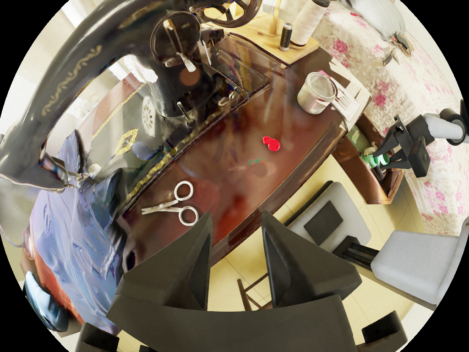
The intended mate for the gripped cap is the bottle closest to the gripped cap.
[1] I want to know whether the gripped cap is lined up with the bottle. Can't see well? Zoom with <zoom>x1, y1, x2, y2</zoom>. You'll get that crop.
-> <zoom>330, 110, 430, 210</zoom>
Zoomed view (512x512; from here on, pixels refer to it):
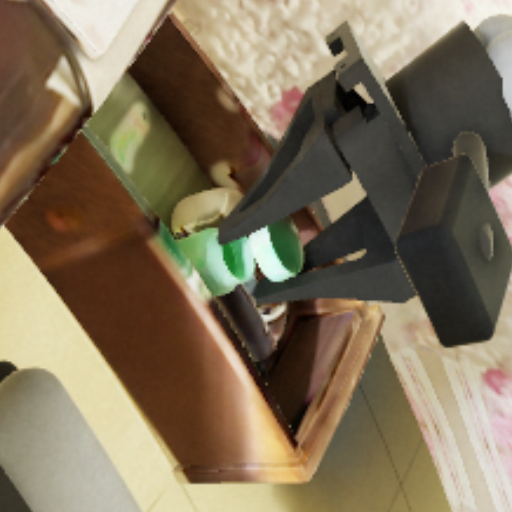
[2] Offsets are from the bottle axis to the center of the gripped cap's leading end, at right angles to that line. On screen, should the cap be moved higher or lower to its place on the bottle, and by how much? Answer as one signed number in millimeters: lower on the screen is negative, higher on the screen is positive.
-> +1.5 mm
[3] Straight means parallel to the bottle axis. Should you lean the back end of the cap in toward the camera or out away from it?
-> toward
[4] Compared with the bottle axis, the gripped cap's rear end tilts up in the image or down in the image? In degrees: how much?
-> up, 5°
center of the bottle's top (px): (238, 254)
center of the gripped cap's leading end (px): (267, 248)
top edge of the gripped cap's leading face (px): (255, 215)
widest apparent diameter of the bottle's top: 58 px
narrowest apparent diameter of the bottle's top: 33 px
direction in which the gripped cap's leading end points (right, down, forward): [-0.11, 0.25, 0.96]
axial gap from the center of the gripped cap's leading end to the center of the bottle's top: 17.6 mm
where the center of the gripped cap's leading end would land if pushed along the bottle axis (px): (240, 257)
